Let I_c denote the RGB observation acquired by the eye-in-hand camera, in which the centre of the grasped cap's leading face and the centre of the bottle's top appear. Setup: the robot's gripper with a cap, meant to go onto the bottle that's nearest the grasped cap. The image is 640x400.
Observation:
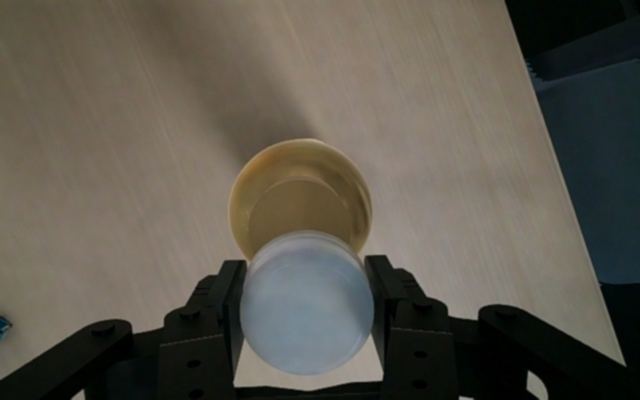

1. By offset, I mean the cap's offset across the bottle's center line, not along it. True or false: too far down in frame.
True

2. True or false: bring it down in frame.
False

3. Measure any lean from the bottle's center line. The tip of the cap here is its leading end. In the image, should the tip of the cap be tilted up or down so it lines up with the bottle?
down

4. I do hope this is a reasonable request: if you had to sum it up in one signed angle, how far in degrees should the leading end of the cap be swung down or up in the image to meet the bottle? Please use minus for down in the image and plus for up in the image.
-5°

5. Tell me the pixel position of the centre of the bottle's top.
(299, 231)

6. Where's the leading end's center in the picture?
(306, 289)

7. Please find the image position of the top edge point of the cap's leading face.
(306, 229)

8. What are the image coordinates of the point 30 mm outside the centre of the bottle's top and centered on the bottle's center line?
(298, 250)

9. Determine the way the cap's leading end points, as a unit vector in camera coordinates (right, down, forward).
[-0.05, -0.19, 0.98]

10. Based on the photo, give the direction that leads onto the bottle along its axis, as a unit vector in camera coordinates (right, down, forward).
[-0.03, -0.12, 0.99]

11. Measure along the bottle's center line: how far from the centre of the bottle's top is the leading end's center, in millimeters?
Can't tell exactly from nearly end-on: roughly 0 to 15 mm. A side view would settle it.

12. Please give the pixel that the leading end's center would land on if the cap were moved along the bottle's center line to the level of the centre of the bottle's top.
(306, 283)
